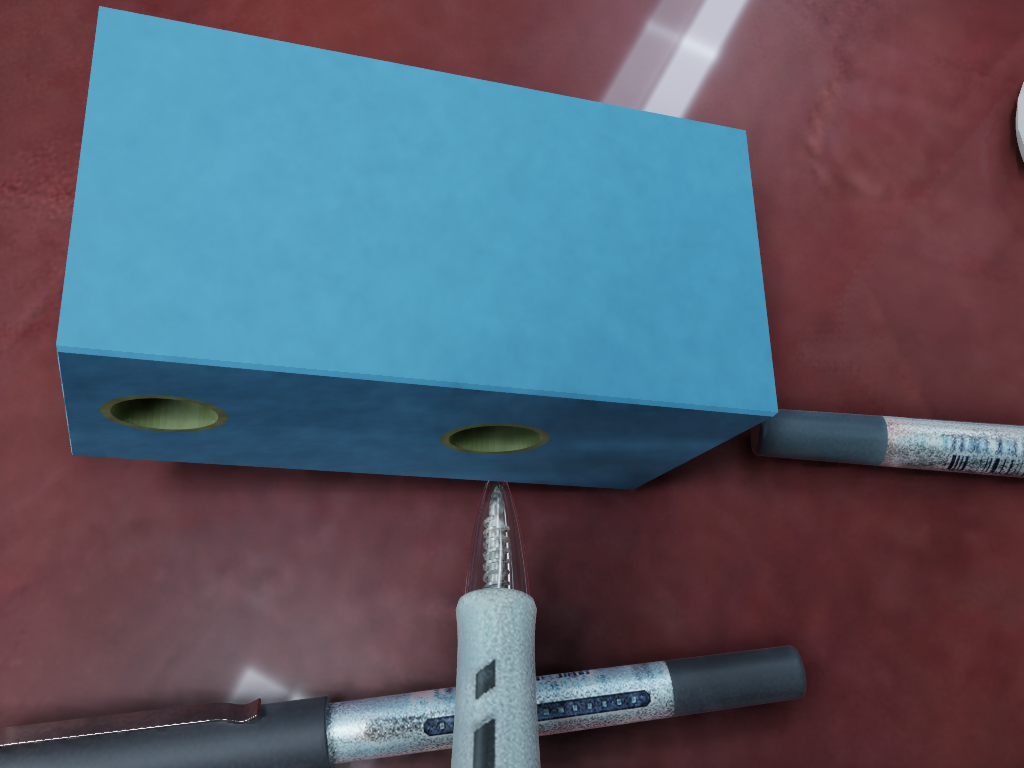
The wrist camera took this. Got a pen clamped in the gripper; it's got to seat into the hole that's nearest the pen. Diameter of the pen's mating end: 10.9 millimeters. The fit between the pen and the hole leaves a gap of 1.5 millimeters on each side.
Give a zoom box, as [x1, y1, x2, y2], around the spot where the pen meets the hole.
[300, 320, 740, 760]
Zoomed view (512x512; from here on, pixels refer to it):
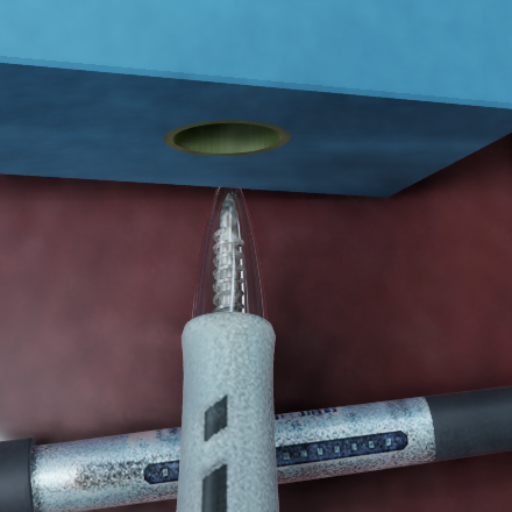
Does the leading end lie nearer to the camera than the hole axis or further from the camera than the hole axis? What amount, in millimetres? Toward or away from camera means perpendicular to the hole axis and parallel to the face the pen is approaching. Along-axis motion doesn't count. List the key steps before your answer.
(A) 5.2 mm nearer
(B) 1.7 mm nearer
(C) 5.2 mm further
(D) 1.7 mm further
Leading end at (228, 187), hole at (227, 138)
Gap along the axis ≈ 7.7 mm
Pushed straight in, it lands at (227, 127)
Its miss has a component of 11.8 px nearer to the camera
Scale that way ≈ 2.25 px/mm
Offset = 11.8 / 2.25 = 5.2 mm
Final answer: A
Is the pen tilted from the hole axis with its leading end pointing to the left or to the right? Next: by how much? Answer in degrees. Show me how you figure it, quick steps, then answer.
Leading end at (228, 187)
30 mm back along its center line: (228, 437)
If it were straight, that would be at (234, 443)
The difference has a component of 5.3 px to the left
At about 8.9 px/mm, that's 5.3 / 8.9 = 0.6 mm
Its back end leans asin(0.6 / 30) = 1° that way, so its leading end points to the right
Final answer: Right, 1°
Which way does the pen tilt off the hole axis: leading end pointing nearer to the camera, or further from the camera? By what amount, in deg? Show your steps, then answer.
If it were straight, the pen would be seen about 76° from end-on
It's seen about 66° from end-on
Its back end leans 76 - 66 = 10° nearer to the camera, so its leading end points further from the camera
Final answer: Further, 10°
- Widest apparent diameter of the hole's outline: 108 px
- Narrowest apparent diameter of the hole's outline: 30 px
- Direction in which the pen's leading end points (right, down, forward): [-0.01, -0.88, 0.48]
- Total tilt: 10°
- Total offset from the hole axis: 5.3 mm
